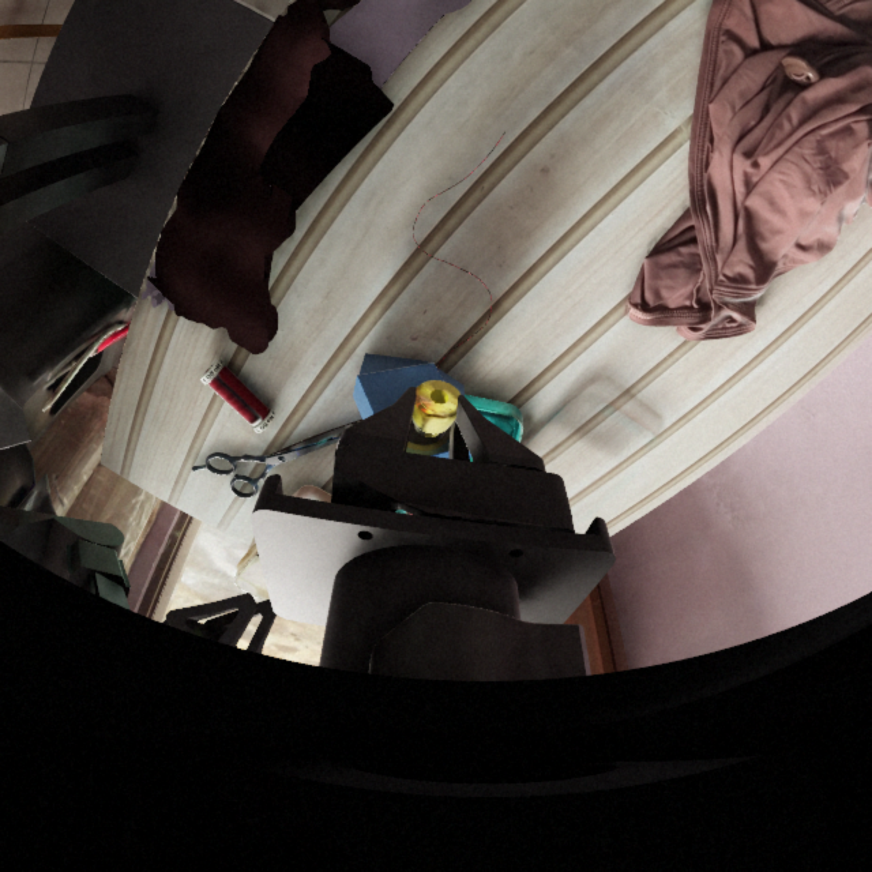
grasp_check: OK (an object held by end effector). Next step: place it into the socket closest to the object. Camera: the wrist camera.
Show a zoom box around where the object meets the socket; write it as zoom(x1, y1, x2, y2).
zoom(360, 340, 500, 480)
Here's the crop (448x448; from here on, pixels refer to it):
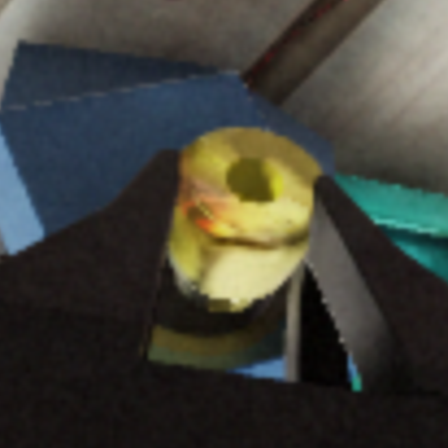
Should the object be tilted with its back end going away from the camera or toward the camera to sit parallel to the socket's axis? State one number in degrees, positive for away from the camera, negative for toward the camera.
0
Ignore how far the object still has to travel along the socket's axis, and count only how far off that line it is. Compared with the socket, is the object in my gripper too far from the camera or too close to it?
It's too close to the camera.
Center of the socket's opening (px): (193, 264)
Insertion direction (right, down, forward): [-0.26, 0.55, 0.79]
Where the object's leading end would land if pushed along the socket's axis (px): (212, 291)
